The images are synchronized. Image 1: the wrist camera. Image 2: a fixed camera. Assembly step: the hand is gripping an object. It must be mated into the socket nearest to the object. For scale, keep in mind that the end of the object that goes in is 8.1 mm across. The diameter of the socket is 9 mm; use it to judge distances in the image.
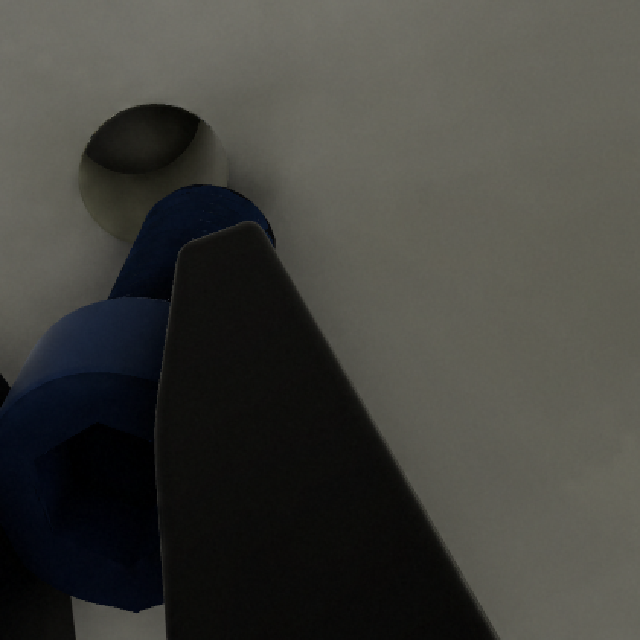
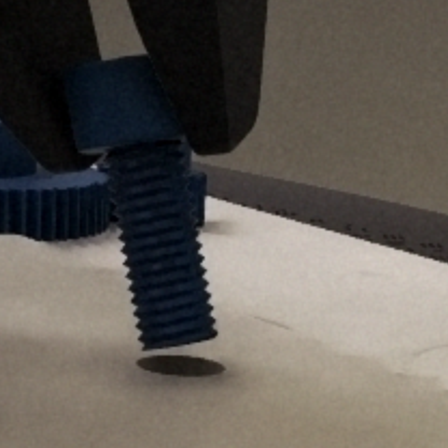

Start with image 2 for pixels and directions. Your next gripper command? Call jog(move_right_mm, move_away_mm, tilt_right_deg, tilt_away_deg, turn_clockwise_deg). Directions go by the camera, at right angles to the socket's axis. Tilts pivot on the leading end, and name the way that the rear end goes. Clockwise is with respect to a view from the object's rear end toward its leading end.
jog(0.3, 4.4, 14, -9, 0)
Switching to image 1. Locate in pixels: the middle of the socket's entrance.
(153, 176)
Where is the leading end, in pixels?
(208, 243)
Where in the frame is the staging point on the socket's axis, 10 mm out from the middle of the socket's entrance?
(170, 233)
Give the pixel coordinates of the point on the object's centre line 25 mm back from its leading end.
(125, 459)
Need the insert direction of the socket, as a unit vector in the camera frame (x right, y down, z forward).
[-0.09, -0.27, 0.96]
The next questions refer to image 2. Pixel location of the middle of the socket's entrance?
(181, 364)
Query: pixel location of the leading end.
(179, 343)
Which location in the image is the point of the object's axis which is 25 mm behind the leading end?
(132, 94)
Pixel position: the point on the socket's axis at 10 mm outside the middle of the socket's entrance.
(186, 270)
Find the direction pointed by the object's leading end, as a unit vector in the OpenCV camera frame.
[0.15, 0.97, 0.18]
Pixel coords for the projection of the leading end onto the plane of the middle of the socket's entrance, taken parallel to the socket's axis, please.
(178, 374)
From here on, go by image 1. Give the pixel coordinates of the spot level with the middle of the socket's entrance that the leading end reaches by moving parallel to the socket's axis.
(202, 224)
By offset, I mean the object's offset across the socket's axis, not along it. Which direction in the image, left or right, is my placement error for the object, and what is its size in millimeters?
Right, 1.9 mm
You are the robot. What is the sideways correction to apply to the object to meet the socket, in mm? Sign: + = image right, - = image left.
-1.9 mm
